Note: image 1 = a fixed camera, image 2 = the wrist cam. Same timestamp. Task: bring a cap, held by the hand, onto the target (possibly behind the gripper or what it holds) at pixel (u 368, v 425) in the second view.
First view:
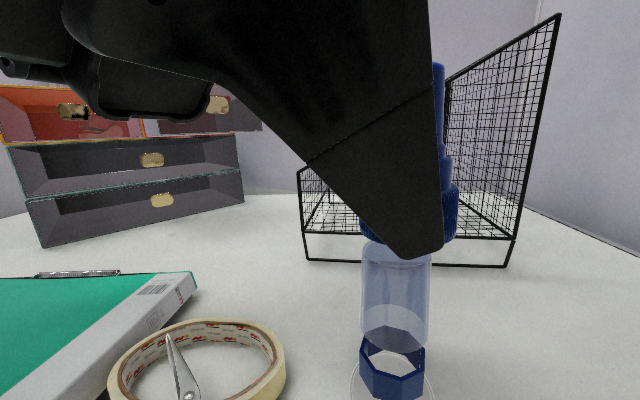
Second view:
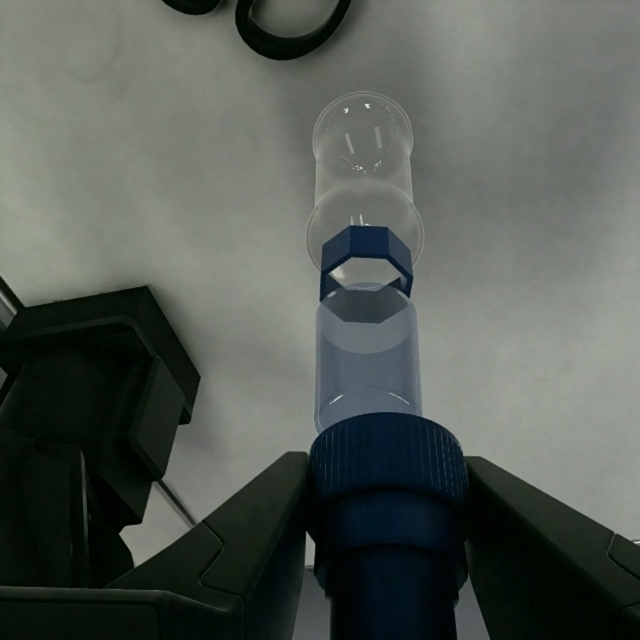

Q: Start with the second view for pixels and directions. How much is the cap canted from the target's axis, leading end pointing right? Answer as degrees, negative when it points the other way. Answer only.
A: 0

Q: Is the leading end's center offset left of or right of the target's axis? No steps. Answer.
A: right

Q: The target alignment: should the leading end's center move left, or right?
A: left

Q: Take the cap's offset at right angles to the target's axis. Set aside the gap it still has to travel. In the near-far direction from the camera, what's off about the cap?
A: It's too far from the camera.

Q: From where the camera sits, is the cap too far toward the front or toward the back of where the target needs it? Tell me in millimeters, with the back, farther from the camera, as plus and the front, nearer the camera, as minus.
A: +2.6 mm

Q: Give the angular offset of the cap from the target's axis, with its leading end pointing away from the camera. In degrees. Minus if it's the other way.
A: 1
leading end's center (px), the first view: (405, 228)
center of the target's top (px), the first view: (395, 249)
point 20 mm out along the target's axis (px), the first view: (398, 186)
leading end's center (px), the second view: (385, 459)
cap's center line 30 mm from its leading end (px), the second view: (392, 634)
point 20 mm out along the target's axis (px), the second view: (370, 525)
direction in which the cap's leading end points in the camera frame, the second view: [0.04, -0.67, 0.74]
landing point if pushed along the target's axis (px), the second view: (384, 433)
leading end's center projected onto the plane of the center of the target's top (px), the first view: (404, 245)
